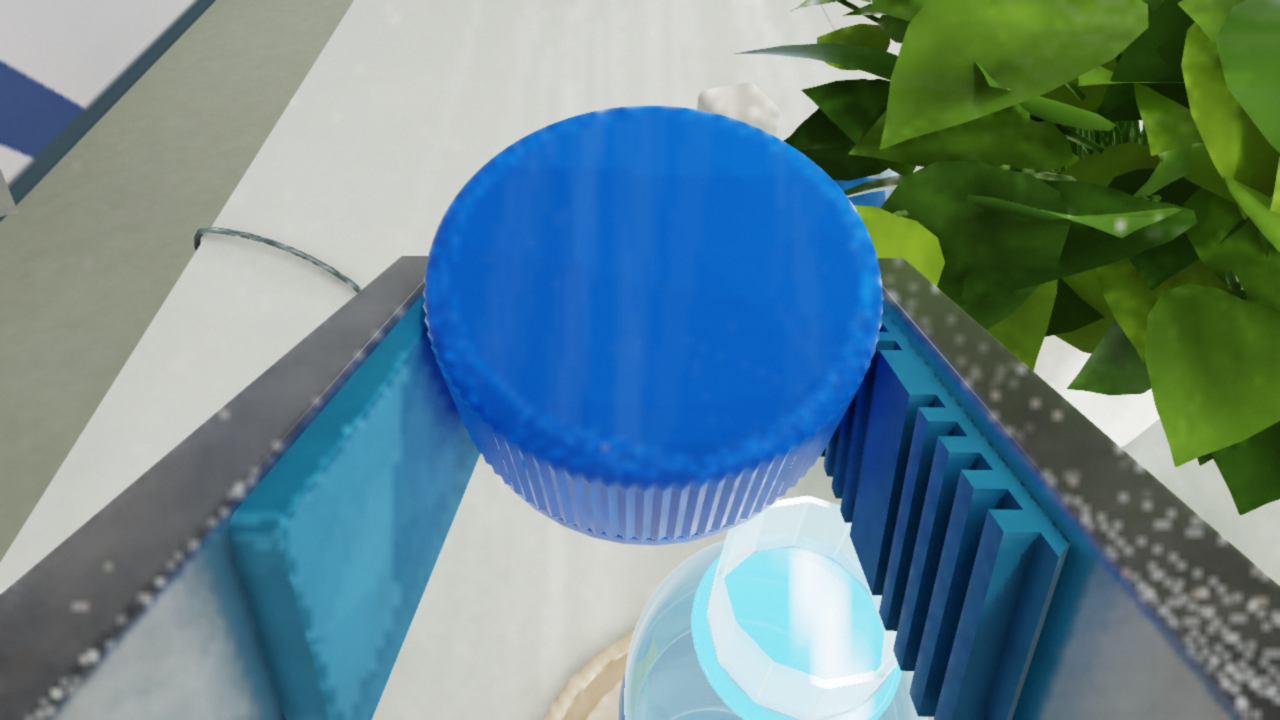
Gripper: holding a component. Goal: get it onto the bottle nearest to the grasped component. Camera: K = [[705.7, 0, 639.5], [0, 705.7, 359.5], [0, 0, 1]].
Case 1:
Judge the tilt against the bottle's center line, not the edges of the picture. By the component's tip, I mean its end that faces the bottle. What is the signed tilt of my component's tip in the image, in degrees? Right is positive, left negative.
-4°
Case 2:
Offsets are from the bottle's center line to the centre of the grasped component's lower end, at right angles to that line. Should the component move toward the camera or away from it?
away
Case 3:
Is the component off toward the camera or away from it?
toward
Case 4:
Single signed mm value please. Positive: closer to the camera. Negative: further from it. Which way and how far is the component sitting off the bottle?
12
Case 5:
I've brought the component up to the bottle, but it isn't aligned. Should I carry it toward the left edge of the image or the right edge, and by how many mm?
The right edge, 29 mm
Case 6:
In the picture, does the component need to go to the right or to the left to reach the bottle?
It needs to go to the right.
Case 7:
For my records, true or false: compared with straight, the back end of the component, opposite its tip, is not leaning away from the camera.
True
